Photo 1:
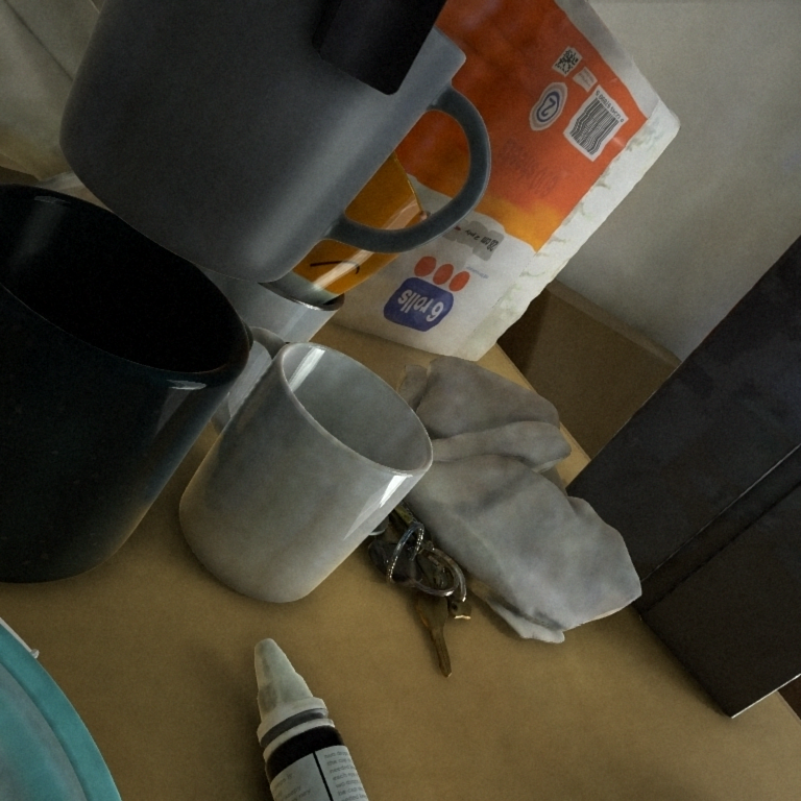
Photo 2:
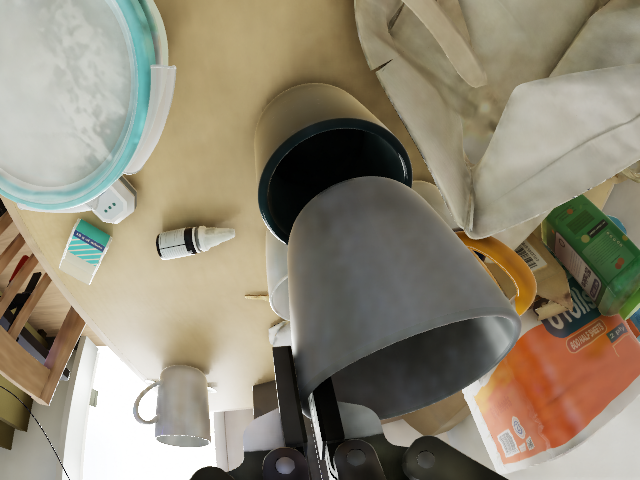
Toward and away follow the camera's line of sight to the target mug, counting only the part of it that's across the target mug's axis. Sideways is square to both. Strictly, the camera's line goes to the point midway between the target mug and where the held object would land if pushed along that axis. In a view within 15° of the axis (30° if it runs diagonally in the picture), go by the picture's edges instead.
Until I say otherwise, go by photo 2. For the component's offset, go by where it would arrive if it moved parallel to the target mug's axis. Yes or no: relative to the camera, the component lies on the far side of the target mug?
Yes
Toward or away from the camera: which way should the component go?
Toward the camera
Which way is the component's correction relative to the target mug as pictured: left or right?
Left
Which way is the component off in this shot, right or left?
It's off to the right.
